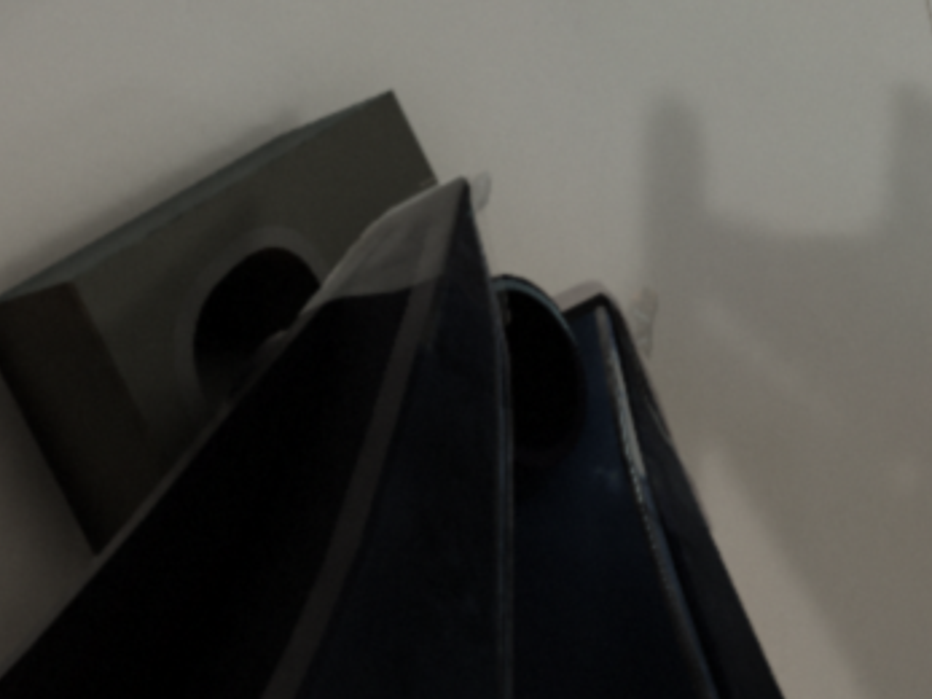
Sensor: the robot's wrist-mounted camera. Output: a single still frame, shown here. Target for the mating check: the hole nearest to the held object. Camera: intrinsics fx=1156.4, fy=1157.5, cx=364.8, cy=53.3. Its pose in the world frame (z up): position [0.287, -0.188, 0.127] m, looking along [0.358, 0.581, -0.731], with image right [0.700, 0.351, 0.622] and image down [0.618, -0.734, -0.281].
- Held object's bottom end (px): (286, 421)
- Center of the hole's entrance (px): (273, 342)
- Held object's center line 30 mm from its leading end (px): (520, 360)
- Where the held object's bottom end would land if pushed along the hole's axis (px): (245, 425)
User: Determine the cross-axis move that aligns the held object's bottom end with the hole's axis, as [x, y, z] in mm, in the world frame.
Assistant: [-1.0, 8.8, 0.0]
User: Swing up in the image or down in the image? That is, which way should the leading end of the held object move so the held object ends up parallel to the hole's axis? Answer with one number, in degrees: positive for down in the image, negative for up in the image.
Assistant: -6
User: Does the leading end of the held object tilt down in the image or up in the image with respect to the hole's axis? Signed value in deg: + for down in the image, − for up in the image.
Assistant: +6
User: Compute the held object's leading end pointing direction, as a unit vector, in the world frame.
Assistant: [0.00, -0.12, -0.99]
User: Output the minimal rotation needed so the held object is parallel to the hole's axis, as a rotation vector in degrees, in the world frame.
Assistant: [7, 0, 0]
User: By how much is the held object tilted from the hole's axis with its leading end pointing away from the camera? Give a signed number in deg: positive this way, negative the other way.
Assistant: -4
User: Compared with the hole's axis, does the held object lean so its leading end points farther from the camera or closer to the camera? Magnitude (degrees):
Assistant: Closer, 4°
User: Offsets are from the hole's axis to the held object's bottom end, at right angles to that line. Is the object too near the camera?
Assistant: Yes
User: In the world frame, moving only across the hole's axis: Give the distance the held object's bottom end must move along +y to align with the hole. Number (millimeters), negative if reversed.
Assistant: +8.8
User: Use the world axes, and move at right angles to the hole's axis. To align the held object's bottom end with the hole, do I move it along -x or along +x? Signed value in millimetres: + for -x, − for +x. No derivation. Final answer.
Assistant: +1.0
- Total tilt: 7°
